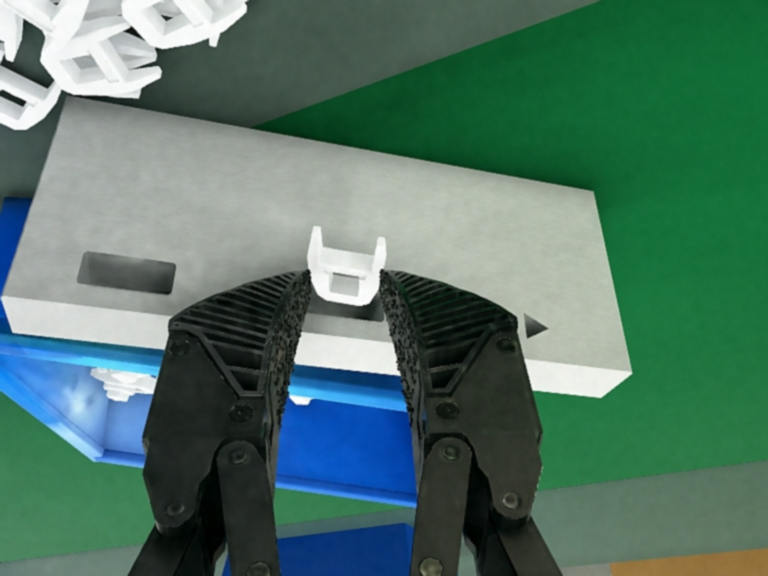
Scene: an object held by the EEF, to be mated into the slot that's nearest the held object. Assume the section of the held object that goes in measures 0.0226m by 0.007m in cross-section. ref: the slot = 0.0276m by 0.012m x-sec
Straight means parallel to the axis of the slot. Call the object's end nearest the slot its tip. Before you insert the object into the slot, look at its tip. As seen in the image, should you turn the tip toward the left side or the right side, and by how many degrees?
The left side, 11 degrees

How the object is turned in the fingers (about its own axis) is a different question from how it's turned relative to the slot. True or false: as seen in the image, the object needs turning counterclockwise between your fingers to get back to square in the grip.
True

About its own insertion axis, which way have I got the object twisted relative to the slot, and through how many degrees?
Clockwise, through 9 degrees.

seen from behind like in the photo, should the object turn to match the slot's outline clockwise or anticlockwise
anticlockwise
